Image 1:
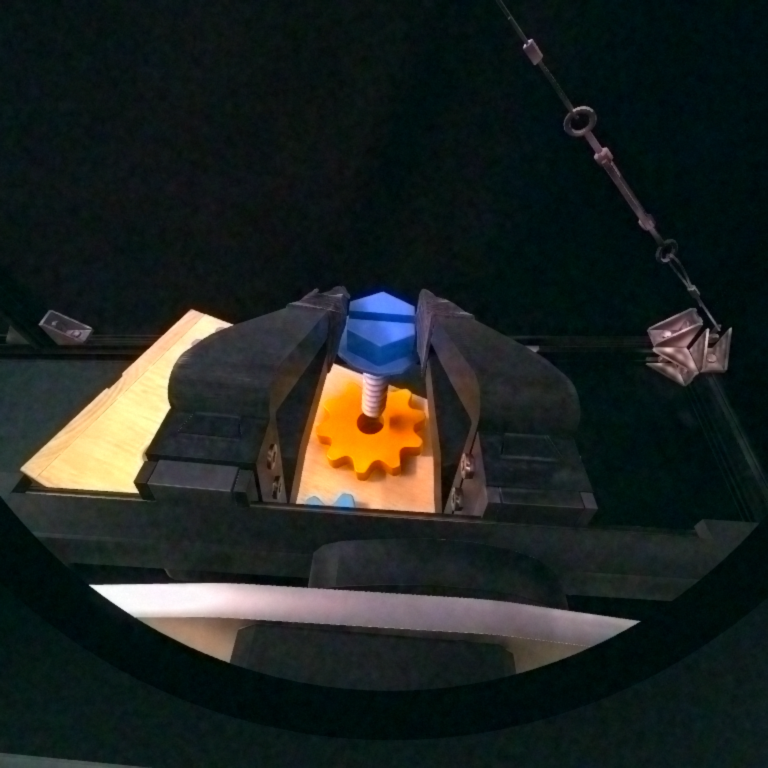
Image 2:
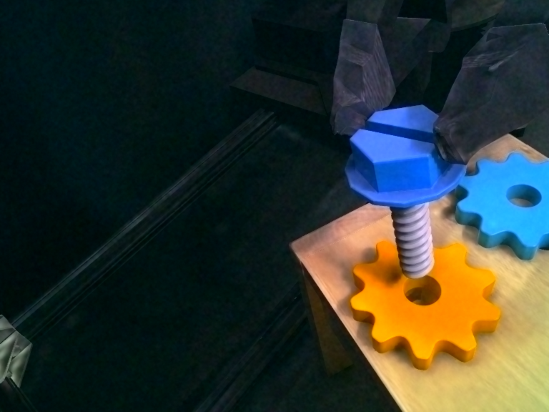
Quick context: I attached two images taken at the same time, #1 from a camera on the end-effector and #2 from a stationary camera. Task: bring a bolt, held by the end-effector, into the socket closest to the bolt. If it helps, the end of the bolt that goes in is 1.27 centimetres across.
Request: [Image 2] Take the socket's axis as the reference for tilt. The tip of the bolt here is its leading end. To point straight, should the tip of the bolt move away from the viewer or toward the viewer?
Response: away

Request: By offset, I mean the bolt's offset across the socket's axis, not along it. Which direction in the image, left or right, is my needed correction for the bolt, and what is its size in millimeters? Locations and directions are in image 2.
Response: Right, 2 mm

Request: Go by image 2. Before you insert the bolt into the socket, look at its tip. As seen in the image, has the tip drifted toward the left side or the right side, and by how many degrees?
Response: The right side, 6 degrees

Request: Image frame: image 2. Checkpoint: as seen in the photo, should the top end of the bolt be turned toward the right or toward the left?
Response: right

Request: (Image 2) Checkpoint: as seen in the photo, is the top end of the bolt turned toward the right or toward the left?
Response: left

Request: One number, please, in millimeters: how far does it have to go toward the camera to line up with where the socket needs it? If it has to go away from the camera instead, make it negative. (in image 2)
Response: +1 mm

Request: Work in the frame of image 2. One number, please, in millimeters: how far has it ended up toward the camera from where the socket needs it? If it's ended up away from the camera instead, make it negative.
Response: -1 mm

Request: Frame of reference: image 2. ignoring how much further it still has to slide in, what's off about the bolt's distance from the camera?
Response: it's too far
